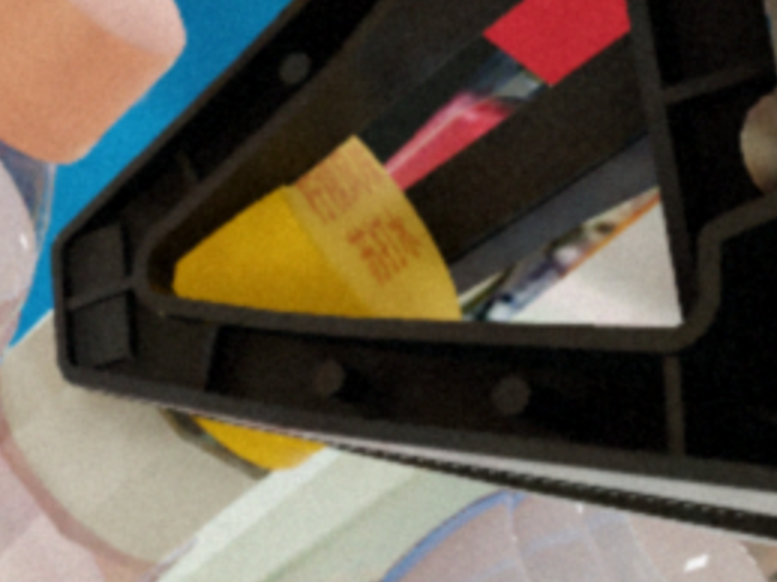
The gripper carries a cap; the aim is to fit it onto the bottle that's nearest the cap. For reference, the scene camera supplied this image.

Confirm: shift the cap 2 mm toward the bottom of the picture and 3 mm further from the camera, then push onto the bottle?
No. That move goes the wrong way. Tilt the cap's rear end 6° toward the top of the picture, pivoting on its leading end. Shift the cap 2 mm toward the bottom of the picture and 3 mm nearer to the camera. Then slide it straight on.
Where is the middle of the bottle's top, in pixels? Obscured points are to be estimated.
(196, 366)
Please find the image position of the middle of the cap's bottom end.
(205, 324)
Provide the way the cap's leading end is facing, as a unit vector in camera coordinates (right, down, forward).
[-0.70, 0.56, 0.44]
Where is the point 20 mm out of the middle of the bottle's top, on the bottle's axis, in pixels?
(351, 233)
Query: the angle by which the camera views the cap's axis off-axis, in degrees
67°
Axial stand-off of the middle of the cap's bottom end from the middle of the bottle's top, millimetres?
2 mm
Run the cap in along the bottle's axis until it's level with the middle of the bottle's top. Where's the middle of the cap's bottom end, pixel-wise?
(188, 339)
